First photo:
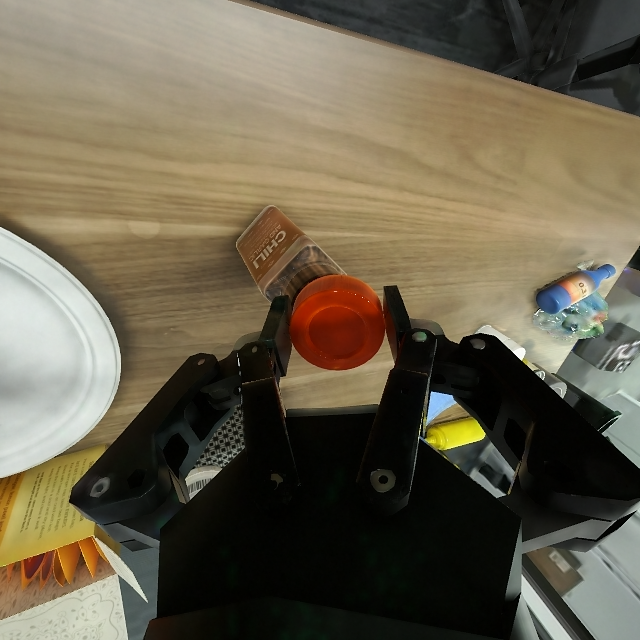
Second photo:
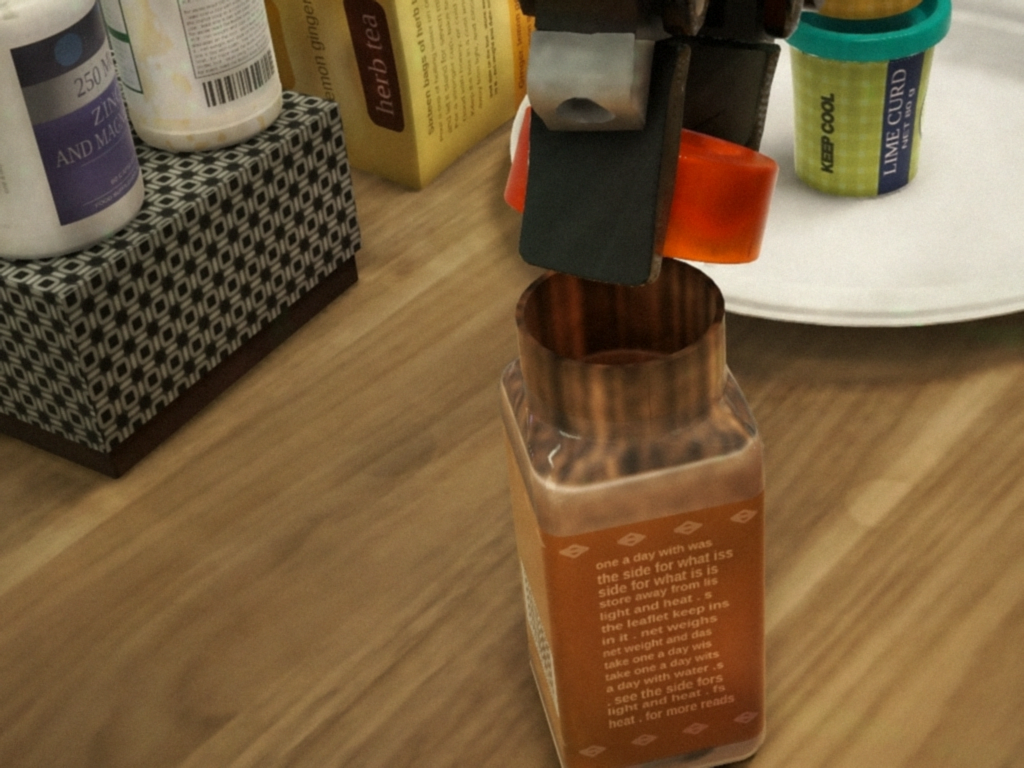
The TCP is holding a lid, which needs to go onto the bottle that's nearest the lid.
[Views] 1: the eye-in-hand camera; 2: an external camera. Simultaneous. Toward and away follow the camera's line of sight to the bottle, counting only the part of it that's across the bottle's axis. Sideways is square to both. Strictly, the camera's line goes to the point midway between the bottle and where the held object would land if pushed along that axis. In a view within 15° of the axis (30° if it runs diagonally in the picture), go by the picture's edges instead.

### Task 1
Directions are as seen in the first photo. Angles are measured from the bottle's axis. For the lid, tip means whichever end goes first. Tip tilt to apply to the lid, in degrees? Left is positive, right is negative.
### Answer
+19.3°
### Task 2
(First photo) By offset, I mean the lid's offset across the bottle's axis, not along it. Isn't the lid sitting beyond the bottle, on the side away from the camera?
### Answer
No
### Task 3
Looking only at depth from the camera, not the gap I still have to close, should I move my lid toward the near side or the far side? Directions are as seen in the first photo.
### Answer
Toward the far side.
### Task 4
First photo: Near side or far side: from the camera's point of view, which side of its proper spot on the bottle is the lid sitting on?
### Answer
Near side
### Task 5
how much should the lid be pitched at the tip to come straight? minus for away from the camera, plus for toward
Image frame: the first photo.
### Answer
+19.2°
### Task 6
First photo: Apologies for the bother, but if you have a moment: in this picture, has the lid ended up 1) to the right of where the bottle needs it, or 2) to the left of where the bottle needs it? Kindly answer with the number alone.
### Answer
1
